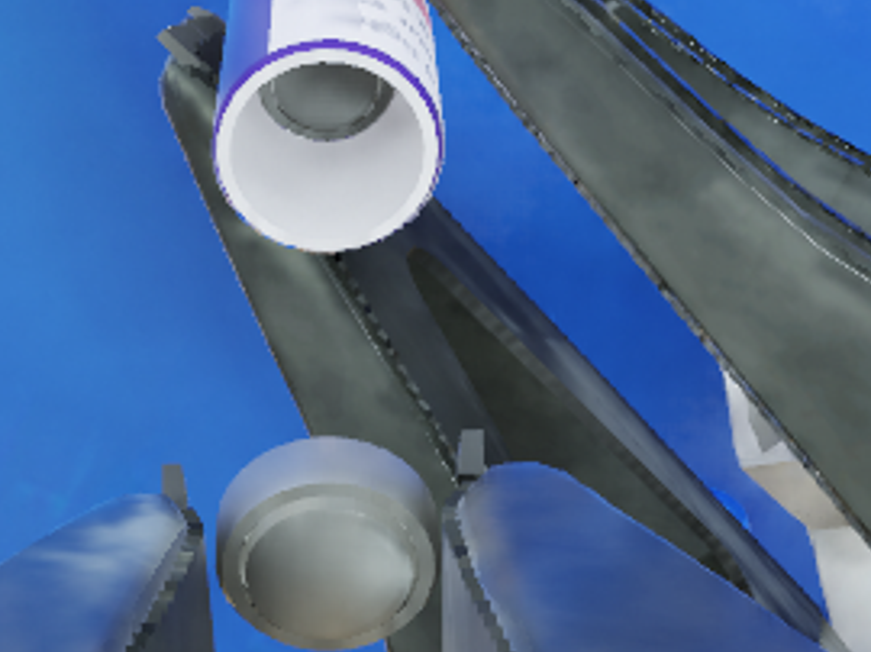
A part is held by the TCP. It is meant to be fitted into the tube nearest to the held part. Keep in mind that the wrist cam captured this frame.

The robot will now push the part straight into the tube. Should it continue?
Yes. It's lined up and straight, so slide it straight in.

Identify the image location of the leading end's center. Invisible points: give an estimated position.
(326,522)

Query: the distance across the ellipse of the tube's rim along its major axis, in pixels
195

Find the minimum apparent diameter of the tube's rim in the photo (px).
179

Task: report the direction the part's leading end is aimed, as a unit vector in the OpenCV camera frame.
[0.03, -0.54, 0.84]

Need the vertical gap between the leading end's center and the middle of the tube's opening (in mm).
35.2

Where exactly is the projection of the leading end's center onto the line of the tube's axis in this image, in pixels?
(335,516)
